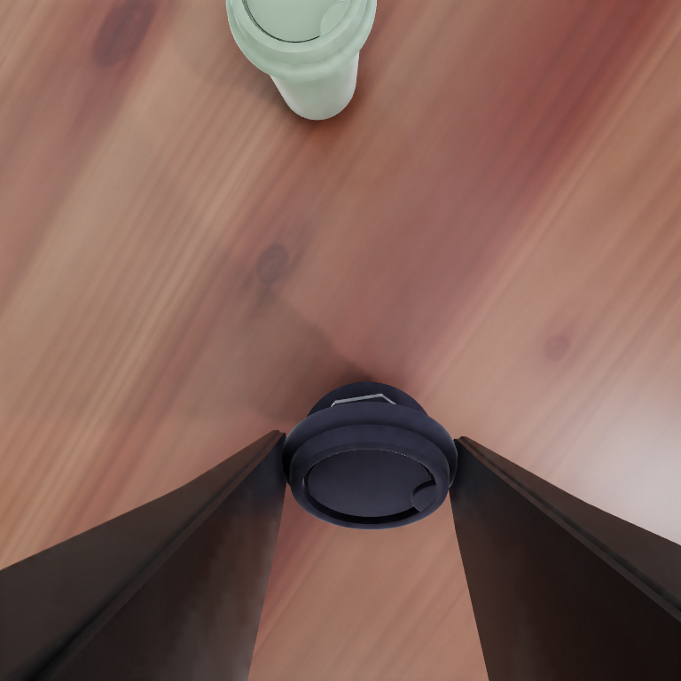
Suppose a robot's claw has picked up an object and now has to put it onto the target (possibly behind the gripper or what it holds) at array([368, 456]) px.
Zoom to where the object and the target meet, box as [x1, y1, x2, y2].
[160, 260, 500, 600]
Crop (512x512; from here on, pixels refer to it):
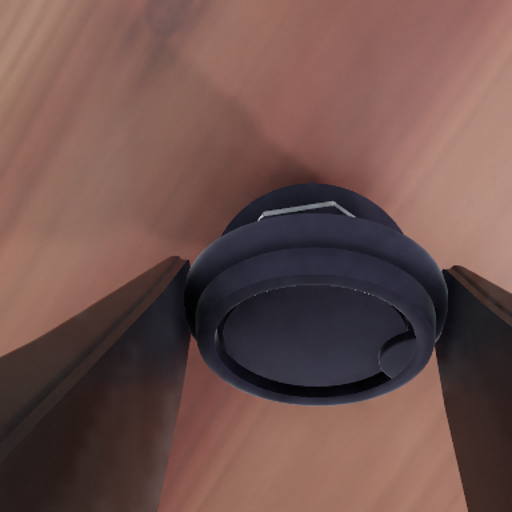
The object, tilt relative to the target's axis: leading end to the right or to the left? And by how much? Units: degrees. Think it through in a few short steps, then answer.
Leading end at [313, 301]
10 mm back along its center line: [314, 368]
If it were straight, that would be at [313, 329]
The difference has a component of 1.3 px to the right
At about 8.04 px/mm, that's 1.3 / 8.04 = 0.2 mm
Its tail end leans asin(0.2 / 10) = 1° that way, so its leading end points to the left
=> Left, 1°
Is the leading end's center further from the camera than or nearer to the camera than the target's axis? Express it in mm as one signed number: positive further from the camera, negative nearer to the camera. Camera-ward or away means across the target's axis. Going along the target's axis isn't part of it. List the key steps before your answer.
Leading end at [313, 301], target at [313, 296]
Gap along the axis ≈ 14.8 mm
Pushed straight on, it lands at [314, 270]
Its miss has a component of 26.3 px nearer to the camera
Scale that way ≈ 6.07 px/mm
Offset = 26.3 / 6.07 = 4.3 mm
=> -4.3
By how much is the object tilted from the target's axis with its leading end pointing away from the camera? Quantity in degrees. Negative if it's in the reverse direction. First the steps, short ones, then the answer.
Leading end at [313, 301]
10 mm back along its center line: [314, 368]
If it were straight, that would be at [313, 329]
The difference has a component of 45.4 px further from the camera
At about 7.83 px/mm, that's 45.4 / 7.83 = 5.8 mm
Its tail end leans asin(5.8 / 10) = 35° that way, so its leading end points nearer to the camera
=> -35
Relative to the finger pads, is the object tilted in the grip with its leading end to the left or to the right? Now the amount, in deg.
0°
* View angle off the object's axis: 55°
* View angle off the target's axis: 19°
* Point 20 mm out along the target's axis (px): [313, 347]
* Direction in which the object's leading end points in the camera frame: [0.04, -0.63, 0.78]
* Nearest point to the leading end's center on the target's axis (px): [313, 332]
